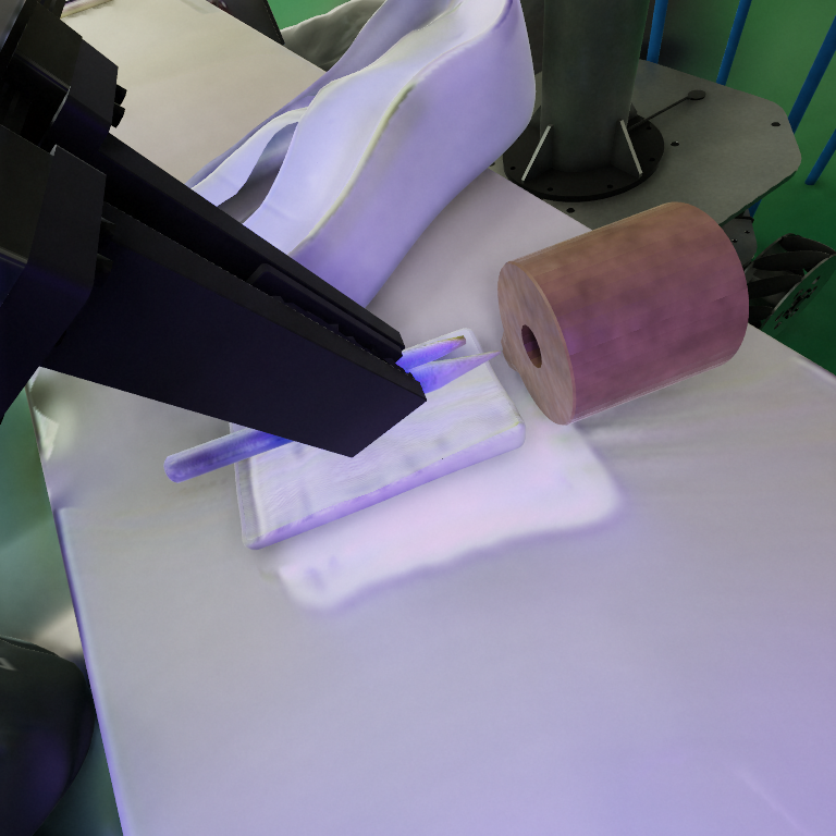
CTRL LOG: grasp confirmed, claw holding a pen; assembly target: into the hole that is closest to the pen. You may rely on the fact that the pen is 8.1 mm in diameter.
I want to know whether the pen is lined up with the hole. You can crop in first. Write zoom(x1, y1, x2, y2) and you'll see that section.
zoom(360, 260, 560, 460)
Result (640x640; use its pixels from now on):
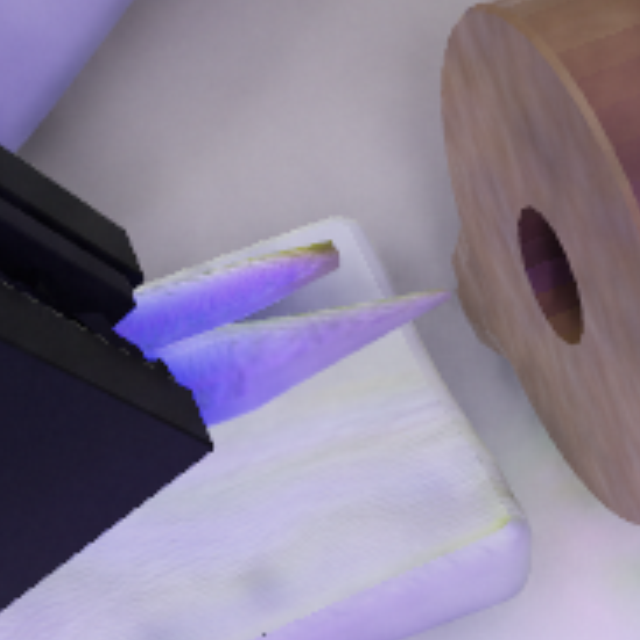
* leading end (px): [448, 293]
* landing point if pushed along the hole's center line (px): [545, 257]
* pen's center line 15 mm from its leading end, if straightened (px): [292, 352]
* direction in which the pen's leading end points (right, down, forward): [0.94, -0.34, 0.02]
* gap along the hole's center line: 9.3 mm
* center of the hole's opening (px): [549, 276]

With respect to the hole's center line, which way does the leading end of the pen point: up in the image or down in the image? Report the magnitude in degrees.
1 degree down

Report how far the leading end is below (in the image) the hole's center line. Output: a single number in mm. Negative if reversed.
-1.8

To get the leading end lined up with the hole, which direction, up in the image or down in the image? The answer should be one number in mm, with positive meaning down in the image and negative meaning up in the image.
1.8
